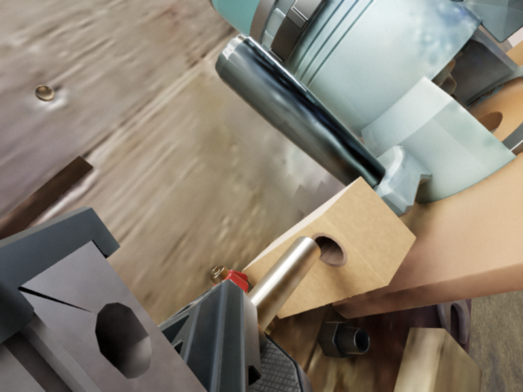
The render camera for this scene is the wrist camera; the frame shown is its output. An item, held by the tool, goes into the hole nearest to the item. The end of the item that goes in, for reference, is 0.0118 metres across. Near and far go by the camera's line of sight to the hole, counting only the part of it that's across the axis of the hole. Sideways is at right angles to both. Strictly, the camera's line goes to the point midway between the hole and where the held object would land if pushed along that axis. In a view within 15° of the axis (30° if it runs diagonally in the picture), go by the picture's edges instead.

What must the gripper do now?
Tilt the item's rear end 3° left, pivoting on its leading end. Shift the item 7.0 mm right and 5.1 mm away from the camera. Then guide it straight in.
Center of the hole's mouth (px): (328, 250)
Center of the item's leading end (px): (308, 247)
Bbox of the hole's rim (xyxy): [313, 236, 343, 264]
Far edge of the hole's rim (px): (321, 257)
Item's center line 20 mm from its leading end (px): (282, 279)
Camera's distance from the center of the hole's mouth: 14.6 cm
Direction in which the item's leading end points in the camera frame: [0.59, -0.50, 0.63]
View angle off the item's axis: 51°
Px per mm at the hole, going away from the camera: 1.4
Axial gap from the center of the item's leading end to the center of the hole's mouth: 10.1 mm
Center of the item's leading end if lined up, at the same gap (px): (316, 264)
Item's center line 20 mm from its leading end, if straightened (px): (279, 277)
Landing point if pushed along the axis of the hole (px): (320, 233)
